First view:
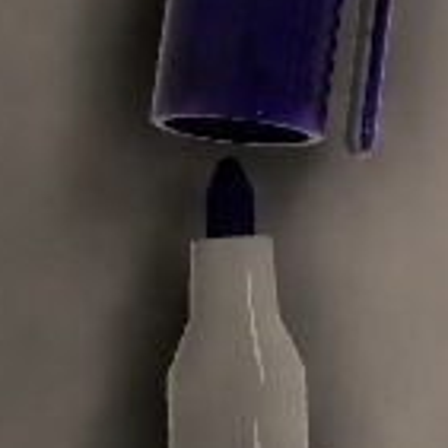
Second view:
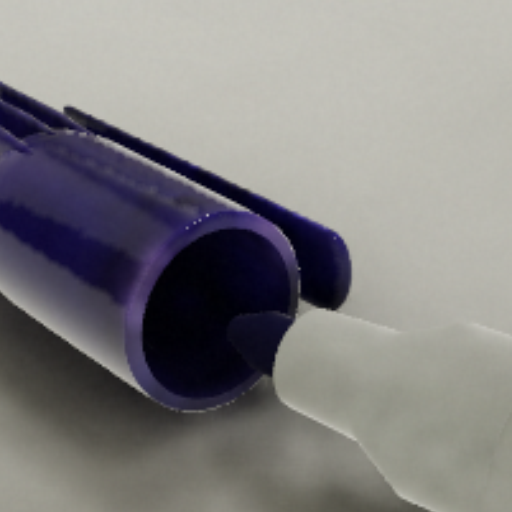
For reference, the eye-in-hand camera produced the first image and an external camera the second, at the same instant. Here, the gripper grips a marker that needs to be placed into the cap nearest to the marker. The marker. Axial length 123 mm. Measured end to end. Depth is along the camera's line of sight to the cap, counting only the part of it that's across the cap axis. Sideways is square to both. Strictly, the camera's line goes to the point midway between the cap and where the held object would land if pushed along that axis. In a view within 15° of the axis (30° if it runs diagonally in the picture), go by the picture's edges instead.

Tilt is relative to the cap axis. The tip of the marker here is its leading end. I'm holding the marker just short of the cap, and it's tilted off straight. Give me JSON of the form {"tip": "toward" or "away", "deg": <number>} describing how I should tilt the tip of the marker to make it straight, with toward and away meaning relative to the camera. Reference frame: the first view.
{"tip": "away", "deg": 2}

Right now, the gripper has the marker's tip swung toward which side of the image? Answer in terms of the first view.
Left

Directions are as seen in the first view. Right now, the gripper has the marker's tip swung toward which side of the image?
Left

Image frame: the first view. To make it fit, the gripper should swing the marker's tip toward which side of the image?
Right
